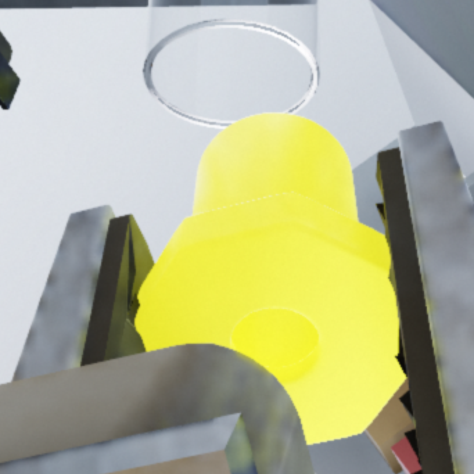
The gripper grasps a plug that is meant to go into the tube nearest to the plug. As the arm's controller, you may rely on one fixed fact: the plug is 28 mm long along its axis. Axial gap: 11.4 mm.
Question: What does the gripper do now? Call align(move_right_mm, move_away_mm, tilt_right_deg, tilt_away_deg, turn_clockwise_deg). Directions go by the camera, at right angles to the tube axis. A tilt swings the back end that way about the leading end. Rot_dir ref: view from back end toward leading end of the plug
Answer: align(-4.8, -1.8, 0, 28, 0)
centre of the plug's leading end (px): (274, 179)
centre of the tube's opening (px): (231, 79)
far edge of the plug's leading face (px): (271, 245)
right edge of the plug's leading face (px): (352, 181)
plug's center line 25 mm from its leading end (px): (275, 322)
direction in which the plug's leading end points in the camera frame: [0.06, -0.53, 0.85]
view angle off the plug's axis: 29.9 degrees
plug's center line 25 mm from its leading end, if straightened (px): (271, 405)
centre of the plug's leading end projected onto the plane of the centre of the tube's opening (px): (275, 90)
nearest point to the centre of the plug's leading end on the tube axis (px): (227, 169)
